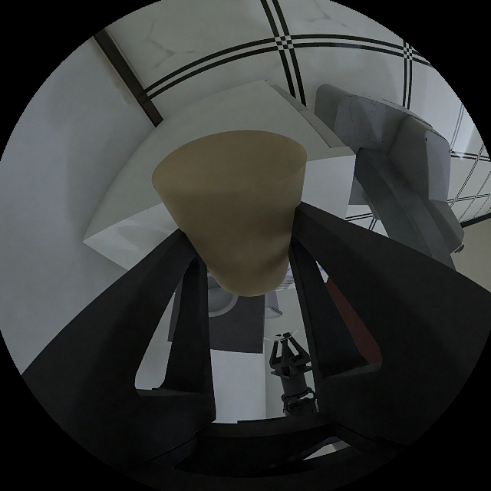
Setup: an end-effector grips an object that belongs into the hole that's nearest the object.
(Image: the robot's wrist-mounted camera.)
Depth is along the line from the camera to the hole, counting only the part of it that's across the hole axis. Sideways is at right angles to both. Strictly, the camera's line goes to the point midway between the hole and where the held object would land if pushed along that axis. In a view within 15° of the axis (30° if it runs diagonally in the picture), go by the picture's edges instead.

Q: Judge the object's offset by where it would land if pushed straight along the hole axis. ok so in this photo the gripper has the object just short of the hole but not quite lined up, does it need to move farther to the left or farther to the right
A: farther to the left

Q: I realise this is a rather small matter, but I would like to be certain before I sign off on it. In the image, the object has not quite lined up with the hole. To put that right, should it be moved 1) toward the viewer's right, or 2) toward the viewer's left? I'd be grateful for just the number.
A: 2

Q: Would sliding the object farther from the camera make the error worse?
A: No

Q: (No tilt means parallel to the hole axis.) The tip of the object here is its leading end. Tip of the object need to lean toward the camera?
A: No

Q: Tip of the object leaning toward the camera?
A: Yes

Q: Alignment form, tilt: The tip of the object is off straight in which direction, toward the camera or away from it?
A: The tip is off straight by 2° toward the camera.
